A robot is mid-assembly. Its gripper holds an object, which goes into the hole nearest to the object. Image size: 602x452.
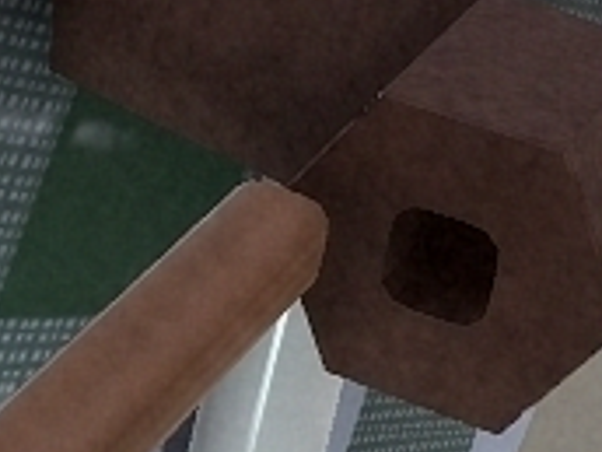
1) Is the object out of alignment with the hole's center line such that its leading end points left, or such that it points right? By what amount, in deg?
0°

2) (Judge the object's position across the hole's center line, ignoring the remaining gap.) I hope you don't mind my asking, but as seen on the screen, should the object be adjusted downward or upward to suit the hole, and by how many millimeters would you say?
Downward, 2.8 mm

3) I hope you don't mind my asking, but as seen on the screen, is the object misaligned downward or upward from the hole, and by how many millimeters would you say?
Upward, 2.8 mm

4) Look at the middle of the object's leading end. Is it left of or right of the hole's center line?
Left

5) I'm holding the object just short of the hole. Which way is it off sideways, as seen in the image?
Left.

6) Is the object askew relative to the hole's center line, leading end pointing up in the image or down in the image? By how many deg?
0°

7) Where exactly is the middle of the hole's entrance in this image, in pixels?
(439, 266)

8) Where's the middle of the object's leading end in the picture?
(282, 227)

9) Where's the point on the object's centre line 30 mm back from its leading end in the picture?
(67, 441)

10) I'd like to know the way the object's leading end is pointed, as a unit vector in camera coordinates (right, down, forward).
[0.52, -0.26, 0.81]

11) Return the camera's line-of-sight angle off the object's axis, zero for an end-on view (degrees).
31°

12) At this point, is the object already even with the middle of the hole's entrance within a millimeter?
No

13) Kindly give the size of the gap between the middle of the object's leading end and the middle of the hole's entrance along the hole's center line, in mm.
5.6 mm

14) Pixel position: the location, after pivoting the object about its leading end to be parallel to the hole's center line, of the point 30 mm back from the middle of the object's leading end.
(66, 439)

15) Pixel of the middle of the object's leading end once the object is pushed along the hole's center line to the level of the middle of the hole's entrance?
(315, 195)
